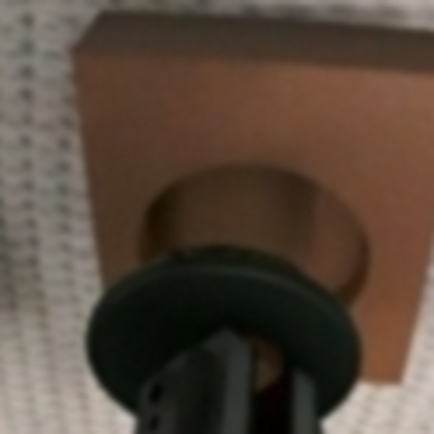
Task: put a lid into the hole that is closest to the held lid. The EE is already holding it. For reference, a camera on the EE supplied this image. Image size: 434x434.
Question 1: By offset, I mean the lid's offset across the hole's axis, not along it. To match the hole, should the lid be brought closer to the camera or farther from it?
Farther
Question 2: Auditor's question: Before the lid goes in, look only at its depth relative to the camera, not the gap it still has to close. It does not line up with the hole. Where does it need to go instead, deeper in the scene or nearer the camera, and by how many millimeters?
Deeper in the scene, 5.8 mm
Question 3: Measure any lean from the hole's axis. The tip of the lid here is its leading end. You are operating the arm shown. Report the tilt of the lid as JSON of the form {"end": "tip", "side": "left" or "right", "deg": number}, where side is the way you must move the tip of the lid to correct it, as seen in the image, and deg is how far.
{"end": "tip", "side": "right", "deg": 3}
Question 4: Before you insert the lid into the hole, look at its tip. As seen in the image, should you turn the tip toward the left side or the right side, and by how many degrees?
The right side, 3 degrees
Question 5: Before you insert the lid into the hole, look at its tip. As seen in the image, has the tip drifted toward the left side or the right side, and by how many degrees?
The left side, 3 degrees
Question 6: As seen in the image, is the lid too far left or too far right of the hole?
Too far left
